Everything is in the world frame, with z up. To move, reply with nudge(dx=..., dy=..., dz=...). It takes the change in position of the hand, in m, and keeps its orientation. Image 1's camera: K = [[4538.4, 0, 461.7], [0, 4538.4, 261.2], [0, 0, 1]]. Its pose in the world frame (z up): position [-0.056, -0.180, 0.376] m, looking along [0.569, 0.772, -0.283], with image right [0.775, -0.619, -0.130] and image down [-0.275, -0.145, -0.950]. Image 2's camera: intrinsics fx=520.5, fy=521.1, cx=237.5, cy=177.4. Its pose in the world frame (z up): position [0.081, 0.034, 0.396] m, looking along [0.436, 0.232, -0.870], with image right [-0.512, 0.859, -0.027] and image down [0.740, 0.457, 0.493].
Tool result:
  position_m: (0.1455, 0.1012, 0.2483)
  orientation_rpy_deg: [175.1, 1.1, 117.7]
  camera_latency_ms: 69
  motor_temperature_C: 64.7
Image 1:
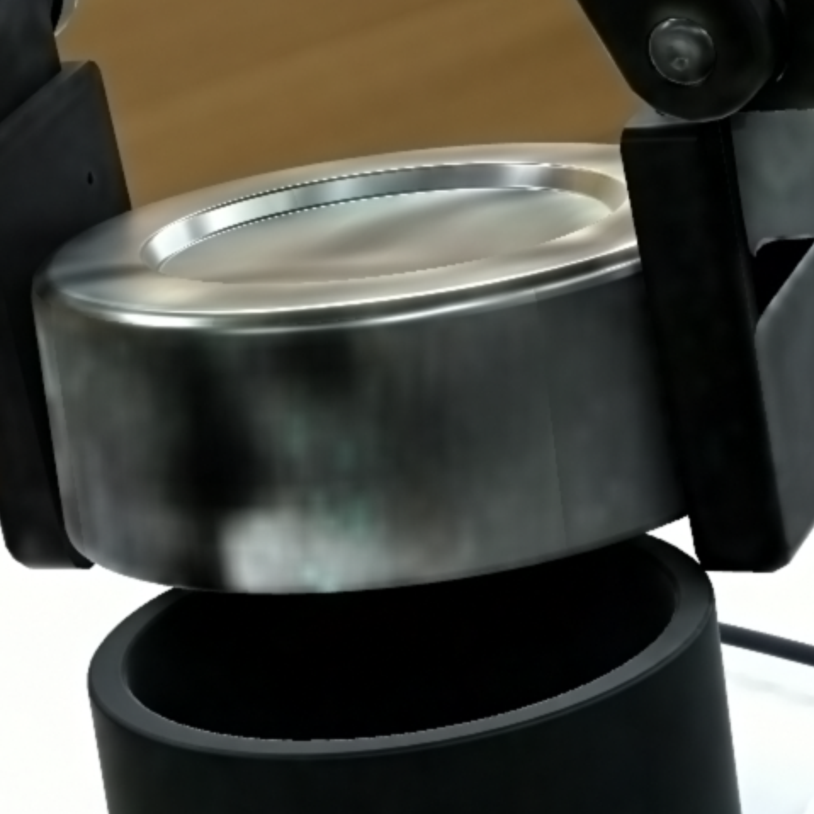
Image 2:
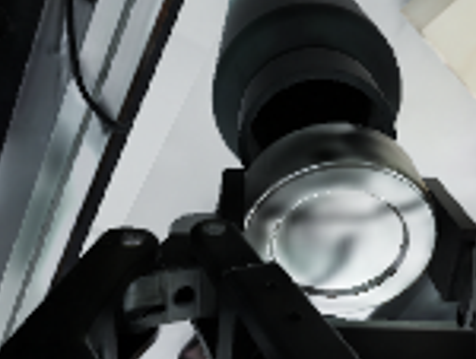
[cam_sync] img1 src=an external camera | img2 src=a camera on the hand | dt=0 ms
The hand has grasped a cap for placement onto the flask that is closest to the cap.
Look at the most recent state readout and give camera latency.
69 ms

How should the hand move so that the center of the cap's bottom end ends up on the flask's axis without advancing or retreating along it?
nudge(dx=-0.0126, dy=-0.0127, dz=0.0000)

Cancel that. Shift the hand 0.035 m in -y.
nudge(dx=0.0000, dy=-0.0350, dz=0.0000)
